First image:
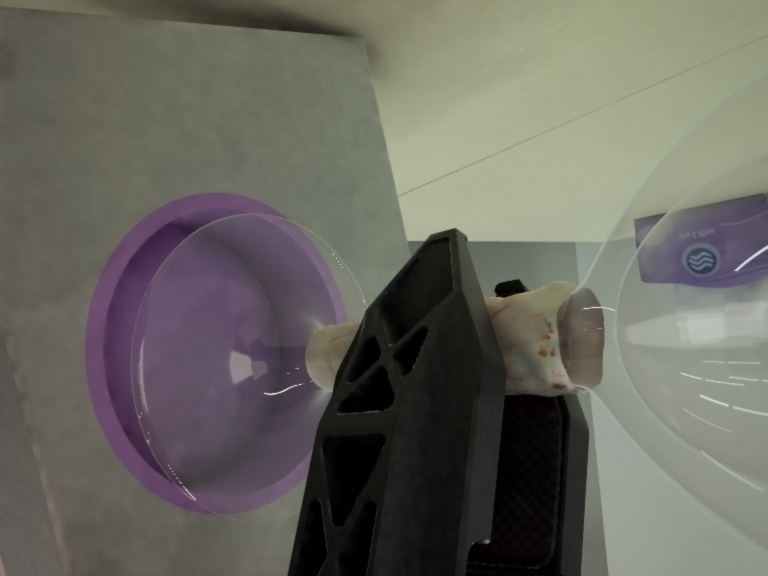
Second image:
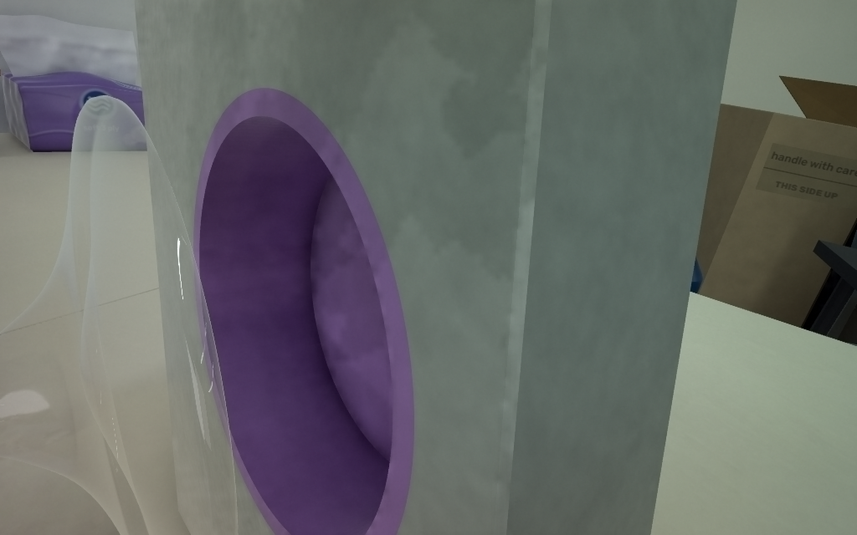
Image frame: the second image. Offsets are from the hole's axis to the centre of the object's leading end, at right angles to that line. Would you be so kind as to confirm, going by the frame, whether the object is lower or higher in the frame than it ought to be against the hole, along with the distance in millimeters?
Lower, 0.7 mm
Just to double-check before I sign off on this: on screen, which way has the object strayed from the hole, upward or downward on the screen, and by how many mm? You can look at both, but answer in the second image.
Downward, 0.7 mm
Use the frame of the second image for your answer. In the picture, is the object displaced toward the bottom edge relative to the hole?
Yes
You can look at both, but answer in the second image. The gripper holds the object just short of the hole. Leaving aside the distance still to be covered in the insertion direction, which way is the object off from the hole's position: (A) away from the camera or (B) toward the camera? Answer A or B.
B
